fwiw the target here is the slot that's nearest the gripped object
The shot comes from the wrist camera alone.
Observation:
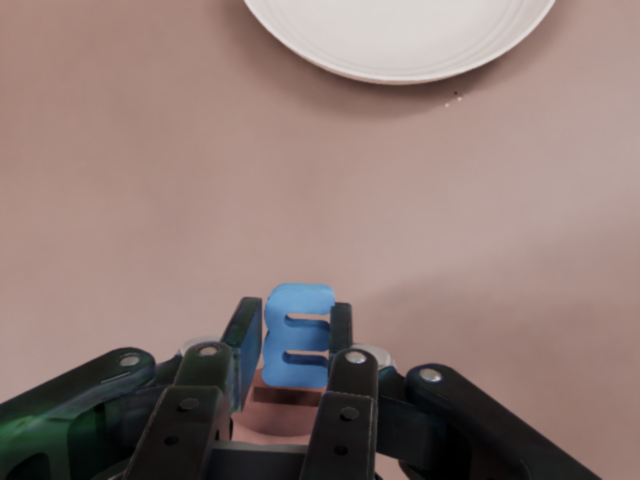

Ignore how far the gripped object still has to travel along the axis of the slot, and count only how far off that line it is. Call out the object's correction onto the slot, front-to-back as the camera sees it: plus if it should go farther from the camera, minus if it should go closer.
+1.6 mm
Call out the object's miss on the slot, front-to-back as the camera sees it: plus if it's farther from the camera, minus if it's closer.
-1.6 mm
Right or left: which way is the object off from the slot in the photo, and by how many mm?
Right, 3.0 mm
